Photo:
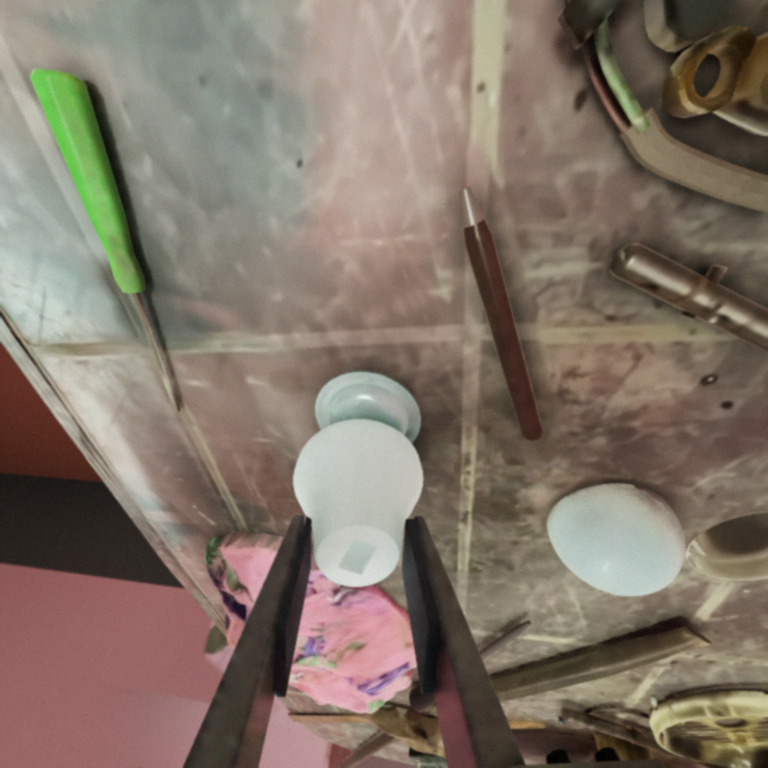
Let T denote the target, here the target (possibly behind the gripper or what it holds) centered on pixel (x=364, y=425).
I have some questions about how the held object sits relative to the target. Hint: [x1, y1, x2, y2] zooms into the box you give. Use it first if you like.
[180, 370, 460, 650]
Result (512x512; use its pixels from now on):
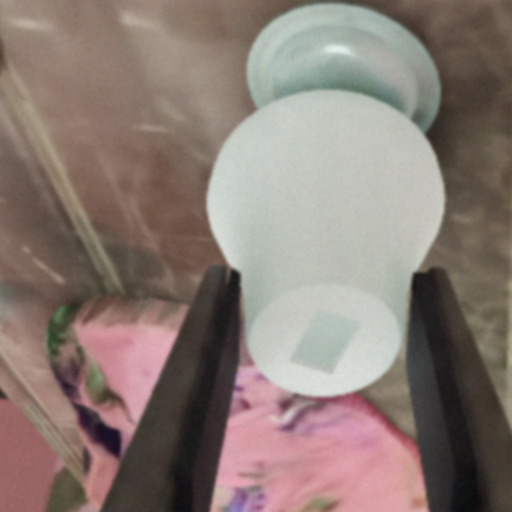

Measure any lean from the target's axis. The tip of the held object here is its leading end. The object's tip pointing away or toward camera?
away

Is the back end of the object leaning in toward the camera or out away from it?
toward

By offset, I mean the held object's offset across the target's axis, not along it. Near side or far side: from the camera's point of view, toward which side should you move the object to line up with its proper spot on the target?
Near side

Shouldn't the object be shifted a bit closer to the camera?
Yes

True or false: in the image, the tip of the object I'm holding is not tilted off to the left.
False

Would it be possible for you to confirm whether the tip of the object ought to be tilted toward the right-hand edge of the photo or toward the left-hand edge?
It ought to be tilted toward the right-hand edge.

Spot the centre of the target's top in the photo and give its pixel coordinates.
(338, 102)

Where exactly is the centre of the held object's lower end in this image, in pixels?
(327, 187)

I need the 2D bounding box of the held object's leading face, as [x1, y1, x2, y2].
[213, 87, 438, 275]

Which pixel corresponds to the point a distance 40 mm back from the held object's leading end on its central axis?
(325, 312)

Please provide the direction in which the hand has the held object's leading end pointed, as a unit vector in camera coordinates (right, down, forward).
[-0.06, -0.36, 0.93]

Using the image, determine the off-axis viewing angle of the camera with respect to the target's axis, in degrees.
41°

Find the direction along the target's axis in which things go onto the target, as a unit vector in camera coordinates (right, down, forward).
[0.14, -0.53, 0.84]

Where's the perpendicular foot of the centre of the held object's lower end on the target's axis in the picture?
(331, 125)

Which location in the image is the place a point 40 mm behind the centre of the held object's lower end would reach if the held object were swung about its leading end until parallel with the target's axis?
(287, 335)

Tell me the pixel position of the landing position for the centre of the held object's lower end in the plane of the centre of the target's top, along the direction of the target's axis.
(334, 163)
